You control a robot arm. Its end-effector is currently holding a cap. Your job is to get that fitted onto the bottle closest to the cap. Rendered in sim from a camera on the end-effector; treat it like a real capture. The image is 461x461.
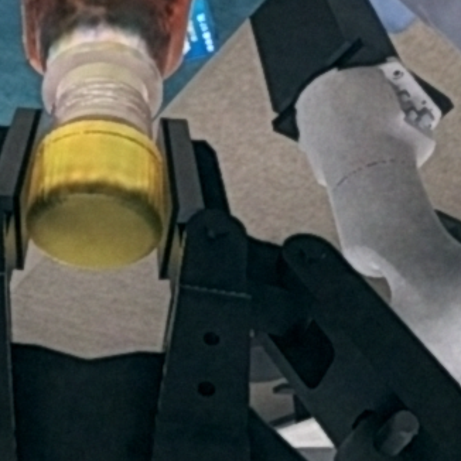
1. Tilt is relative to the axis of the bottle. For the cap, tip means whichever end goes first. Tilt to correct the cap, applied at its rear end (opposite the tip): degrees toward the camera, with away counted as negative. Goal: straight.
-2°
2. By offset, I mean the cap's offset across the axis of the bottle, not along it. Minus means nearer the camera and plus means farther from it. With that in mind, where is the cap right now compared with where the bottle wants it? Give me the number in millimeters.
-2 mm
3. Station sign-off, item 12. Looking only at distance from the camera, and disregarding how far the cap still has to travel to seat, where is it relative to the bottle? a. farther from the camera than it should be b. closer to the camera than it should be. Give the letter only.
b
